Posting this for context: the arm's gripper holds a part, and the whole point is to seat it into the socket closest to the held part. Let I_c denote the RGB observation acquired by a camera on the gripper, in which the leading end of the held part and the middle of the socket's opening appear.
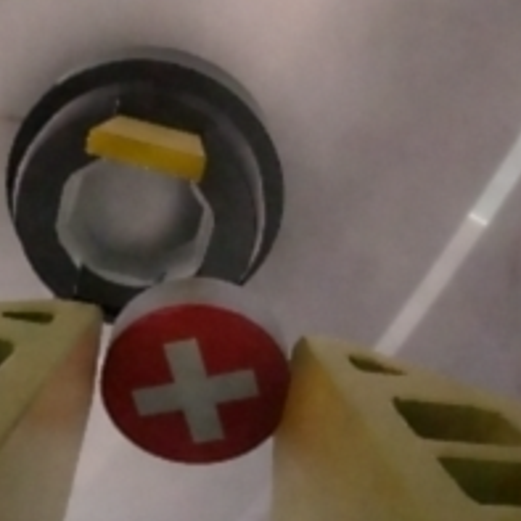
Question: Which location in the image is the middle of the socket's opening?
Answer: [131, 236]
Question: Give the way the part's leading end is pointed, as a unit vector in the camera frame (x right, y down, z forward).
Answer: [0.05, -0.35, 0.94]
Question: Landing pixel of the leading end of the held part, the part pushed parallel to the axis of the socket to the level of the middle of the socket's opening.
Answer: [208, 229]
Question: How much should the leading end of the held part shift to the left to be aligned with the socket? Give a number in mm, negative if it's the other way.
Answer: 12.5
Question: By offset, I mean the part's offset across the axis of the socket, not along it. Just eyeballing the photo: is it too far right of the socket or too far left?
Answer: It's too far right.
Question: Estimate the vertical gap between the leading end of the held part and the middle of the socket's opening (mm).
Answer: 37.1
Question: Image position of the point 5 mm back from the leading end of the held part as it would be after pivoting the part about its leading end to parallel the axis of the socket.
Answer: [195, 380]
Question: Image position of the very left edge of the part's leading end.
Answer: [109, 339]
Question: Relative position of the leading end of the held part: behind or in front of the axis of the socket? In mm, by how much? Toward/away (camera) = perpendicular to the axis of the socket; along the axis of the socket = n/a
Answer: 3.9 mm in front
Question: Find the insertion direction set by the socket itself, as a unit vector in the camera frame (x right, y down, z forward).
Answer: [0.06, -0.40, 0.92]
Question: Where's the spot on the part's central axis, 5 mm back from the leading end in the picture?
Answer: [196, 378]
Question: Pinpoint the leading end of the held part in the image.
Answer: [197, 356]
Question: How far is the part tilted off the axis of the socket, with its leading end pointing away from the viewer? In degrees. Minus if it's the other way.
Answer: 3
